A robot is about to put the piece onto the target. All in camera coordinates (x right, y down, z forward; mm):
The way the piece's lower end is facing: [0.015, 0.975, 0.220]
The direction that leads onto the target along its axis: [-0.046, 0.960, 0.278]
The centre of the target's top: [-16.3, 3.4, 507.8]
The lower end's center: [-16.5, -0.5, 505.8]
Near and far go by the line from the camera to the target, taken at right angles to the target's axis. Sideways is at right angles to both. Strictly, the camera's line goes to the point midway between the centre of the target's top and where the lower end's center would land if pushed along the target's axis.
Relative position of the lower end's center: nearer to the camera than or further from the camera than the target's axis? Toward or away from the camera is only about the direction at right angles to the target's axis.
nearer

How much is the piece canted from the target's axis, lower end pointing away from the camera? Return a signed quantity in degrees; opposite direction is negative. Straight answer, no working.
-3

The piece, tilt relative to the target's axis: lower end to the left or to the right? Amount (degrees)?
3° right
